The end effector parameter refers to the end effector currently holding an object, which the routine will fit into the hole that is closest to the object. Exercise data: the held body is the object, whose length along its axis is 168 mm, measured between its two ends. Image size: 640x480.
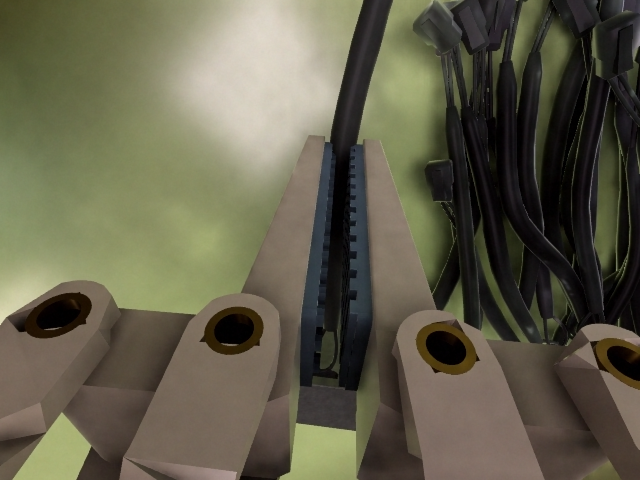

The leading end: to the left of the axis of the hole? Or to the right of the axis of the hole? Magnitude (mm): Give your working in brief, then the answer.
Leading end at (321, 371), hole at (323, 373)
Gap along the axis ≈ 0.5 mm
Pushed straight in, it lands at (321, 372)
Its miss has a component of 2.2 px to the left
Scale that way ≈ 2.65 px/mm
Offset = 2.2 / 2.65 = 0.8 mm
Answer: 0.8 mm left

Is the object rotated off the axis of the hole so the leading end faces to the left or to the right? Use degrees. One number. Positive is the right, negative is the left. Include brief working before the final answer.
Leading end at (321, 371)
50 mm back along its center line: (338, 265)
If it were straight, that would be at (339, 260)
The difference has a component of 0.9 px to the left
At about 3.26 px/mm, that's 0.9 / 3.26 = 0.3 mm
Its back end leans asin(0.3 / 50) = 0° that way
Answer: 0

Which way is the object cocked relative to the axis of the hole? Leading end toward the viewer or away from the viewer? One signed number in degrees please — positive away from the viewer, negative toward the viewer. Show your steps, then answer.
If it were straight, the object would be seen about 41° from end-on
It's seen about 38° from end-on
Its back end leans 41 - 38 = 3° toward the viewer, so its leading end points away from the viewer
Answer: 3
